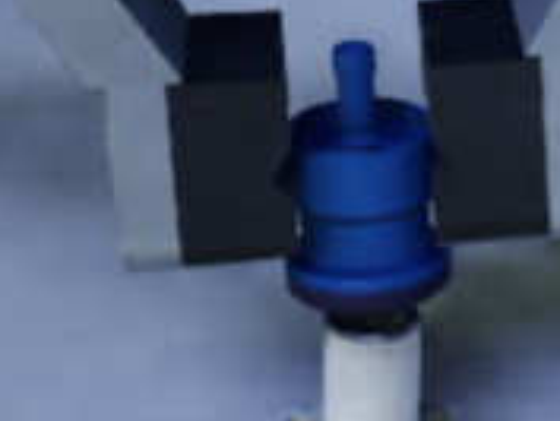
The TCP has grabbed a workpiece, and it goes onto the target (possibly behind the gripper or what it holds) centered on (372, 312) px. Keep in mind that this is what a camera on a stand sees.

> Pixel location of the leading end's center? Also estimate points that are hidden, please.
x=370, y=282
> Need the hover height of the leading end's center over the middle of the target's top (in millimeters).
3.3
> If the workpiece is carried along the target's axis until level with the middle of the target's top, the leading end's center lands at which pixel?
x=369, y=314
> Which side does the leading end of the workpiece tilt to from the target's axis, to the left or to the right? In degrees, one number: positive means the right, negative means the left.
4
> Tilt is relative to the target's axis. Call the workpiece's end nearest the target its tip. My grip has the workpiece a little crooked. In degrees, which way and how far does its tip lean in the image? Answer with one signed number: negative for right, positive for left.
-4°
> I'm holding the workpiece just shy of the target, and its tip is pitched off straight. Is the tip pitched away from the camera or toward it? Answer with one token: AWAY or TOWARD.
TOWARD
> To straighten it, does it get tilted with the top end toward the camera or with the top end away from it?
Top toward
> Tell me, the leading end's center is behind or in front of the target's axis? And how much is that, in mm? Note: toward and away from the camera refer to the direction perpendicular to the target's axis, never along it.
0.3 mm in front
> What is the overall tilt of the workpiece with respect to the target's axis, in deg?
8
